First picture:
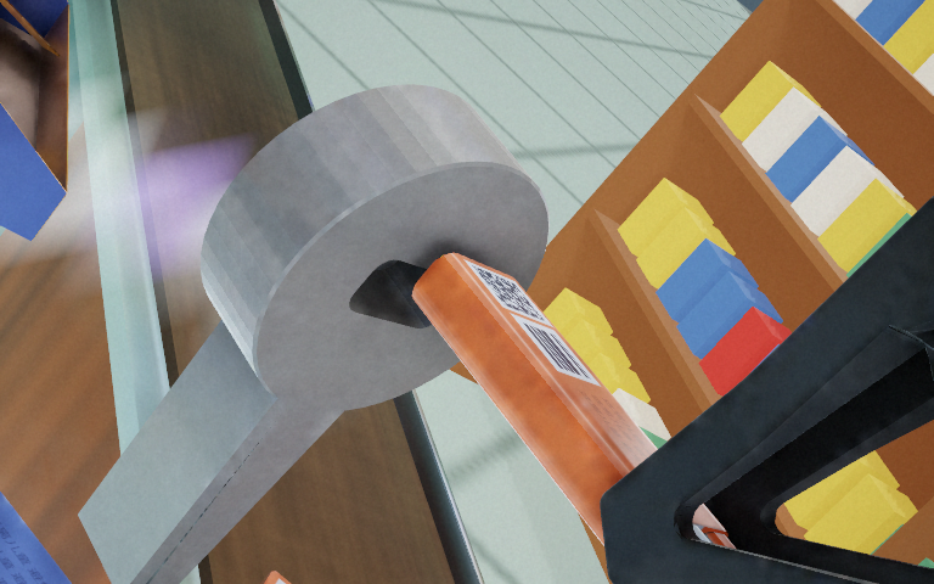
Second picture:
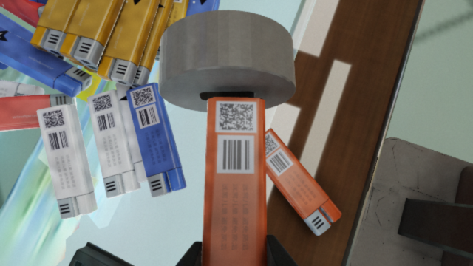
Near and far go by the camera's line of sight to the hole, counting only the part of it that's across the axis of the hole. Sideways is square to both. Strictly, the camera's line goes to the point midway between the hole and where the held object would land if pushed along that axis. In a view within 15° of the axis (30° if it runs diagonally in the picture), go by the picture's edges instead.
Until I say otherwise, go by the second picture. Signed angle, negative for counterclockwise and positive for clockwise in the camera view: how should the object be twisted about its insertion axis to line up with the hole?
-3°
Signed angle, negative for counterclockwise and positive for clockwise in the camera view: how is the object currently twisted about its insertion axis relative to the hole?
3°
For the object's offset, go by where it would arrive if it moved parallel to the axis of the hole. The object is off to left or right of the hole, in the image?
Right
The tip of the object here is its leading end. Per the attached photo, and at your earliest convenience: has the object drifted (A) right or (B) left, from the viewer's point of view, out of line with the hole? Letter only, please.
A
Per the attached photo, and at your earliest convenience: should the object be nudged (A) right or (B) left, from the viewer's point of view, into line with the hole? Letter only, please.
B
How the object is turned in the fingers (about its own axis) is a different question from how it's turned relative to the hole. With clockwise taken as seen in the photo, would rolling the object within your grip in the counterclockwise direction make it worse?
No
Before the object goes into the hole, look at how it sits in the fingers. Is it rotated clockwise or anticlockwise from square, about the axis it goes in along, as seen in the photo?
It's rotated clockwise from square.
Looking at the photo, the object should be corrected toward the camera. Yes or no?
No
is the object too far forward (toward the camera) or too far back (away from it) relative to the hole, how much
too far forward, 9 mm
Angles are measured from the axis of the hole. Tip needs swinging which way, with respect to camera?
Toward the camera.
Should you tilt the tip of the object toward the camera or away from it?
toward
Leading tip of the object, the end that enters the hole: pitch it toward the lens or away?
Toward the lens
